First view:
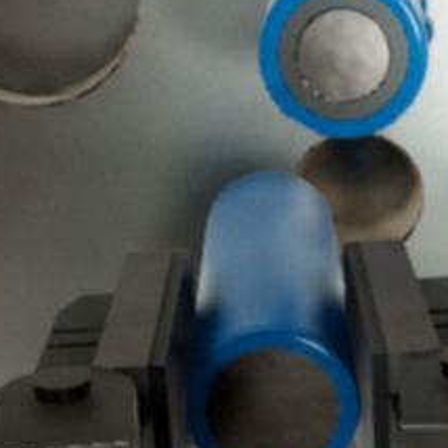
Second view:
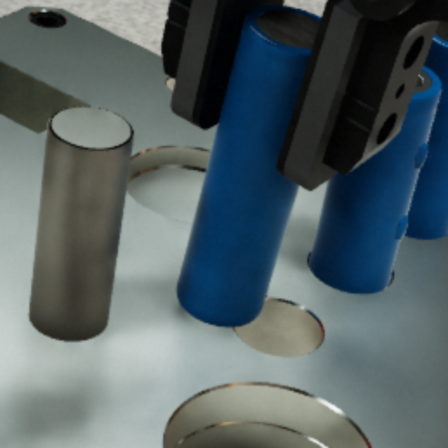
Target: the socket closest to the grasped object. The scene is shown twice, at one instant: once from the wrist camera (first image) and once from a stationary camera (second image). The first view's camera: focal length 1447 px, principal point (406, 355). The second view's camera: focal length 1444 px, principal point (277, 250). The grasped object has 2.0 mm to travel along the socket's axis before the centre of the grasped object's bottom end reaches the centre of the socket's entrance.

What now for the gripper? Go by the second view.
Tilt the grasped object's back end 3.4° left, pivoting on its leading end. Move the grasped object 13.0 mm right and 2.0 mm closer to the camera. Then push it straight in.
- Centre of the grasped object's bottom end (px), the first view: (270, 230)
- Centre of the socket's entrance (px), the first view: (357, 196)
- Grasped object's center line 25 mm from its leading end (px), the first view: (271, 287)
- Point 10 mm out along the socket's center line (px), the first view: (357, 217)
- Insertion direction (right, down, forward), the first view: [-0.03, -0.39, 0.92]
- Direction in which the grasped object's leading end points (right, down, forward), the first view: [-0.09, -0.37, 0.92]
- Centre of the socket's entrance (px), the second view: (278, 326)
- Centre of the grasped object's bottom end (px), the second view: (218, 300)
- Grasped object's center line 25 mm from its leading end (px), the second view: (246, 201)
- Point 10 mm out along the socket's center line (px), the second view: (287, 288)
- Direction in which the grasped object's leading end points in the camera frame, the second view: [-0.24, 0.79, 0.57]
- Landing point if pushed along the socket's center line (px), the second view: (217, 307)
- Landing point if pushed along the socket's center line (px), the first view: (271, 226)
